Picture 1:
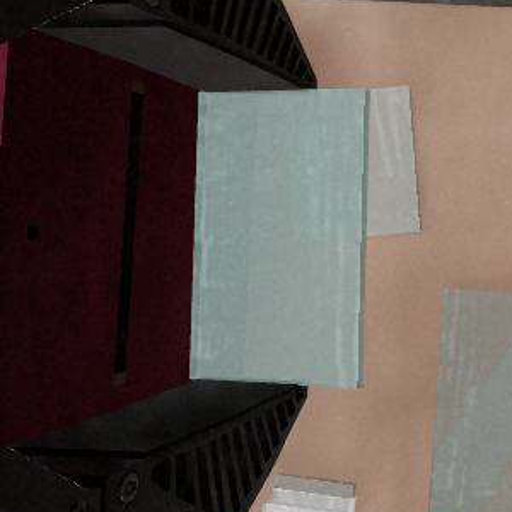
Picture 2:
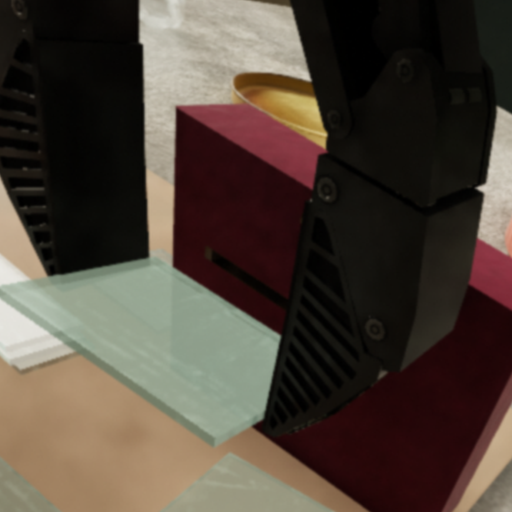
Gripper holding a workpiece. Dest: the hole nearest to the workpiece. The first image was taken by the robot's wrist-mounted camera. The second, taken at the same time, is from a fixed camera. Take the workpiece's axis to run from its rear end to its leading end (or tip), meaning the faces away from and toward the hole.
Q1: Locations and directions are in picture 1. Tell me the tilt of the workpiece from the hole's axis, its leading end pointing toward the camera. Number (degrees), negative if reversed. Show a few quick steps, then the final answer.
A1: Leading end at [198, 234]
30 mm back along its center line: [308, 236]
If it were straight, that would be at [313, 238]
The difference has a component of 4.7 px toward the camera
At about 1.63 px/mm, that's 4.7 / 1.63 = 2.9 mm
Its rear end leans asin(2.9 / 30) = 6° that way, so its leading end points away from the camera
Final answer: -6
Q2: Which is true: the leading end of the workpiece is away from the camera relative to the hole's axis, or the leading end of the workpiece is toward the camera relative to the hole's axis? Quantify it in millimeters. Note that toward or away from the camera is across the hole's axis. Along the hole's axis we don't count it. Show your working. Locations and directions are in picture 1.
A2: Picture 1: leading end at [198, 234], hole at [128, 231]
Picture 2: leading end at [241, 315], hole at [290, 307]
Let g be the gap along the axis, d the offset away from picture 1's camera, and s the offset downward in picture 1
s ≈ -0.1 mm
In picture 1 it looks 15.3 mm out along the axis: 0.83 g + 0.56 d = 15.3
In picture 2 it looks -3.5 mm across the axis (down is positive): 0.64 d - 0.77 s = -3.5
Solving: g = 22.2 mm, d = -5.6 mm
Final answer: toward, 5.6 mm
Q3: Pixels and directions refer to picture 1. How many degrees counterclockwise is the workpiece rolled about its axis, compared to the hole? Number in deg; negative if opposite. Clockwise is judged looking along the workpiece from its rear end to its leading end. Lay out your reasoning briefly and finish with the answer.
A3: Across its leading end, its midline runs from [193, 377] to [202, 92]
Matched to the hole, that would run from [192, 378] to [203, 92]
So it's rolled about 1° counterclockwise
Final answer: 1
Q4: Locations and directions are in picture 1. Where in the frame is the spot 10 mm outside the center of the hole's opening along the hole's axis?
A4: [165, 233]
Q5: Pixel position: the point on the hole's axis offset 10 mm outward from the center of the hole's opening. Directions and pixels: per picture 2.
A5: [268, 316]
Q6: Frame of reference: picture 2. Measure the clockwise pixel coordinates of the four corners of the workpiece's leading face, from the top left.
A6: [155, 256], [335, 370], [333, 378], [155, 264]
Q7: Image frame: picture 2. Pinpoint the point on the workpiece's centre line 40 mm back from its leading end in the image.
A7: [118, 357]
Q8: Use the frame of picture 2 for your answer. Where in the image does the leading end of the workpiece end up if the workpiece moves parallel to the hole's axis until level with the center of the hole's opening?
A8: [293, 294]
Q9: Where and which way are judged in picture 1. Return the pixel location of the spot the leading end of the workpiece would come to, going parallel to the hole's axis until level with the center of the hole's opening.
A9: [115, 230]
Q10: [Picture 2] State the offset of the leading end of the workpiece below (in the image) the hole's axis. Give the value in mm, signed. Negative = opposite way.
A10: -3.6
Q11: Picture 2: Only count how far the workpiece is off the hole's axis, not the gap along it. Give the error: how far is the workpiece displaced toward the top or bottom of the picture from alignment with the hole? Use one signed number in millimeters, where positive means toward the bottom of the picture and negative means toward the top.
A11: -3.6 mm
